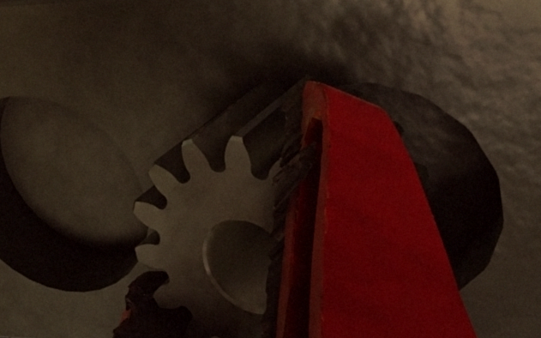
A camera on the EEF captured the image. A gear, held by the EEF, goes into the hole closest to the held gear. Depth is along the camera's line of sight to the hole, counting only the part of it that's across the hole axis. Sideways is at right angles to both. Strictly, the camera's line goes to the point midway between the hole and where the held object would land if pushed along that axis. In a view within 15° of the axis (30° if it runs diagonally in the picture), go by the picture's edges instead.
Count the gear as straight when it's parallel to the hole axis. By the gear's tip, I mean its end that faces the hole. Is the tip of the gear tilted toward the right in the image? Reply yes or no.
yes

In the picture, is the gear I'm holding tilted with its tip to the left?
No

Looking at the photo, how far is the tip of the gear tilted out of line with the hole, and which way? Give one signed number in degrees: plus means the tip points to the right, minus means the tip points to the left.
7°

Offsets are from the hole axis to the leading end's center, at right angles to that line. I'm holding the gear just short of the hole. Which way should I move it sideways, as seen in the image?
Right.

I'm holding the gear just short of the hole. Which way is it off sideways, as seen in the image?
Left.

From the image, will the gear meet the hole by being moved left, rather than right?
No
